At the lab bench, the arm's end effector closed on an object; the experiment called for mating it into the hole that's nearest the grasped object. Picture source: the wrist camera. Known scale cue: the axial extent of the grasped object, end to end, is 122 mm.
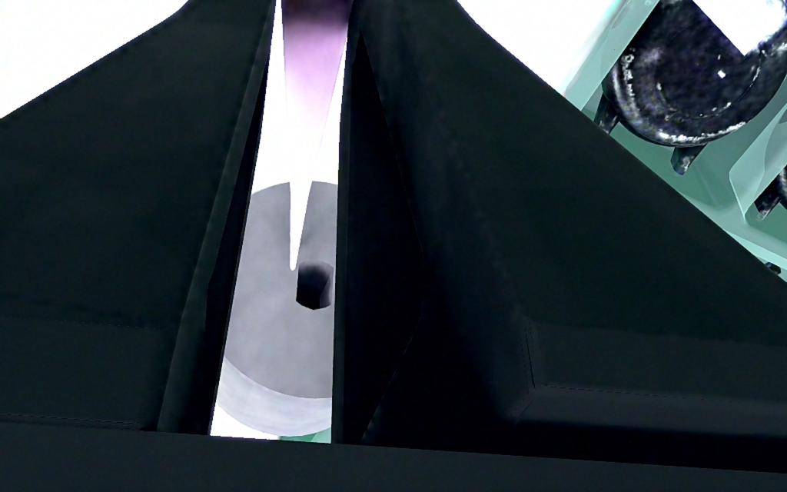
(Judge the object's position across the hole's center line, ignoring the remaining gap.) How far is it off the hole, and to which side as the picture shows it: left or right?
6 mm to the left
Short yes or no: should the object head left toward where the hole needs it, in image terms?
No
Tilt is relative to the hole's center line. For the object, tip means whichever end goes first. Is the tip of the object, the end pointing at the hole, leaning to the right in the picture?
Yes
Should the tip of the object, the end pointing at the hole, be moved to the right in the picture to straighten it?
No
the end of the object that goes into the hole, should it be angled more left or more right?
left
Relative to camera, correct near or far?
Near
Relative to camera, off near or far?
Far
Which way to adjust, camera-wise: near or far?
Near.
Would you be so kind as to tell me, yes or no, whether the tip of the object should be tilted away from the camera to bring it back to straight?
Yes
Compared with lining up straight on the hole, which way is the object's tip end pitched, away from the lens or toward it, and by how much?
Toward the lens, 11°
